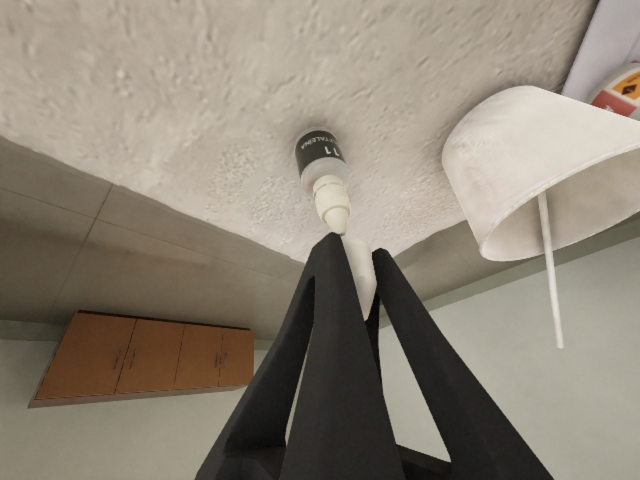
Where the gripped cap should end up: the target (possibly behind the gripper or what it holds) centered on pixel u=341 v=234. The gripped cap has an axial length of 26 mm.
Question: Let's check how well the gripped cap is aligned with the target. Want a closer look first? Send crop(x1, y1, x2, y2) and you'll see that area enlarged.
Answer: crop(280, 190, 380, 290)
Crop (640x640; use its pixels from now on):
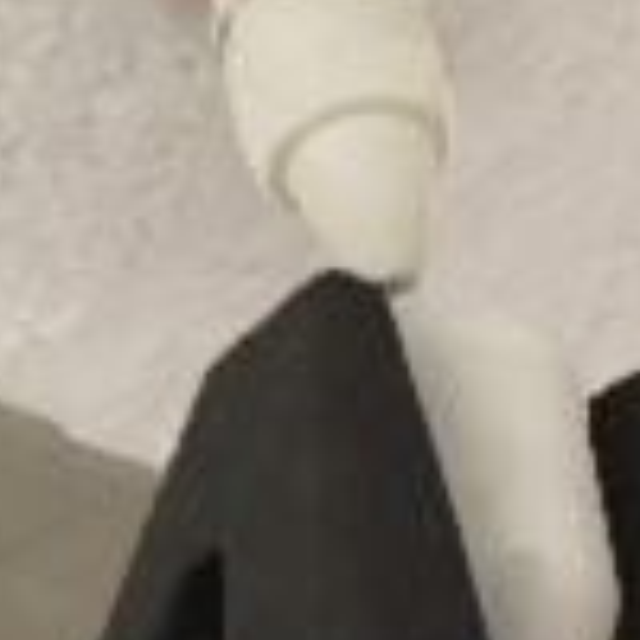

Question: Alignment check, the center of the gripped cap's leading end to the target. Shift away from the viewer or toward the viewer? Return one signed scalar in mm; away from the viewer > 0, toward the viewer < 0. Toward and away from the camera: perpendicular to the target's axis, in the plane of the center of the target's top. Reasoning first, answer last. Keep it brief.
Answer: Leading end at (415, 392), target at (394, 286)
Gap along the axis ≈ 4.0 mm
Pushed straight on, it lands at (401, 337)
Its miss has a component of 51.1 px away from the viewer
Scale that way ≈ 9.54 px/mm
Offset = 51.1 / 9.54 = 5.4 mm
=> -5.4

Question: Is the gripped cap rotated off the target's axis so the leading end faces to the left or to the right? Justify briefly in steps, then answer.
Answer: Leading end at (415, 392)
10 mm back along its center line: (434, 546)
If it were straight, that would be at (454, 542)
The difference has a component of 19.8 px to the left
At about 18.15 px/mm, that's 19.8 / 18.15 = 1.1 mm
Its tail end leans asin(1.1 / 10) = 6° that way, so its leading end points to the right
=> Right
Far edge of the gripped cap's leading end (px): (435, 468)
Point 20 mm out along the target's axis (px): (477, 602)
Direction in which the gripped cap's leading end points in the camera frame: [-0.05, -0.82, 0.56]
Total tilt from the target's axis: 6°
